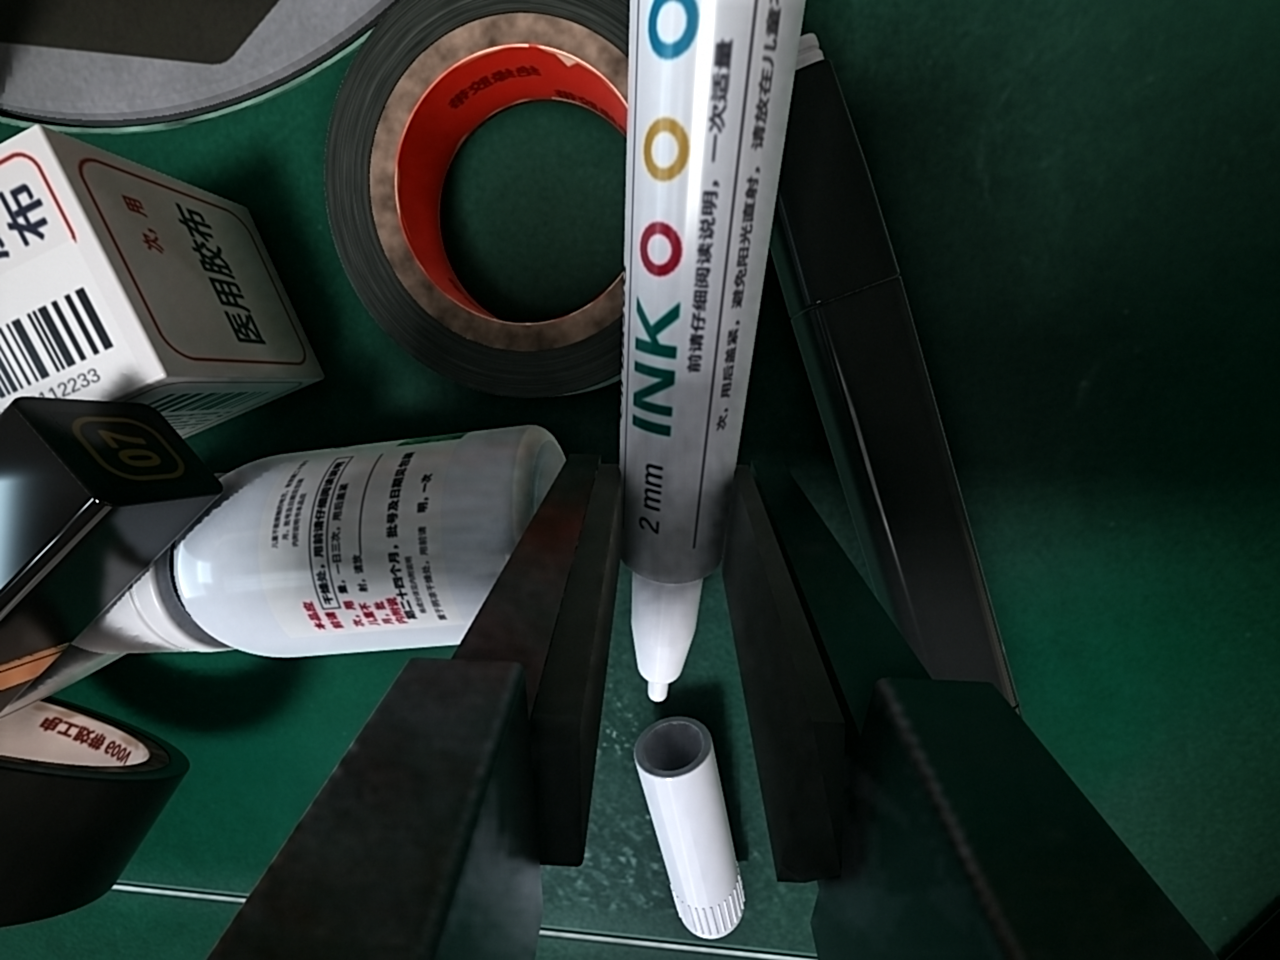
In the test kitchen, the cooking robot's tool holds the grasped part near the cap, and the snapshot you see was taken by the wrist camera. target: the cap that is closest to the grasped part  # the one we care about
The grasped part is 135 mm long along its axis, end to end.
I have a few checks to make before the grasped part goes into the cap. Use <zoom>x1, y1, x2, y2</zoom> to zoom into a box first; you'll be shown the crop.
<zoom>470, 480, 770, 780</zoom>
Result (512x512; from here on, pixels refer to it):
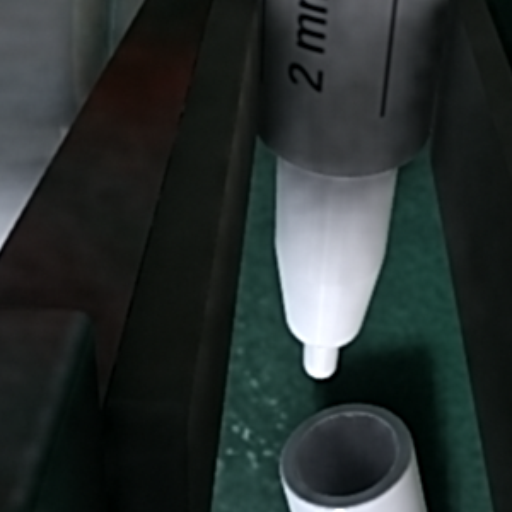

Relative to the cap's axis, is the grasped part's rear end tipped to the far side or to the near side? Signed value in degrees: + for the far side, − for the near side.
-15

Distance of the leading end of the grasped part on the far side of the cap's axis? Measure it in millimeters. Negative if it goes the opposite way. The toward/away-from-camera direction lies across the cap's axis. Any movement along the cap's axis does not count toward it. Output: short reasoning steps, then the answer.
Leading end at [319, 371], cap at [345, 452]
Gap along the axis ≈ 13.6 mm
Pushed straight in, it lands at [345, 475]
Its miss has a component of 22.4 px to the near side
Scale that way ≈ 7.26 px/mm
Offset = 22.4 / 7.26 = 3.1 mm
=> -3.1

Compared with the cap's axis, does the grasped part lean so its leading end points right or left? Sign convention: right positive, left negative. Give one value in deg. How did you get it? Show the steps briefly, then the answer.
Leading end at [319, 371]
30 mm back along its center line: [339, 141]
If it were straight, that would be at [253, 105]
The difference has a component of 72.1 px right
At about 11.39 px/mm, that's 72.1 / 11.39 = 6.3 mm
Its rear end leans asin(6.3 / 30) = 12° that way, so its leading end points left
=> -12
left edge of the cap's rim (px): [295, 466]
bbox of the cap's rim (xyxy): [295, 414, 396, 495]
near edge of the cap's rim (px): [355, 492]
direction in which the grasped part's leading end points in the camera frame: [-0.04, 0.85, 0.52]
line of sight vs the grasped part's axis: 37 degrees
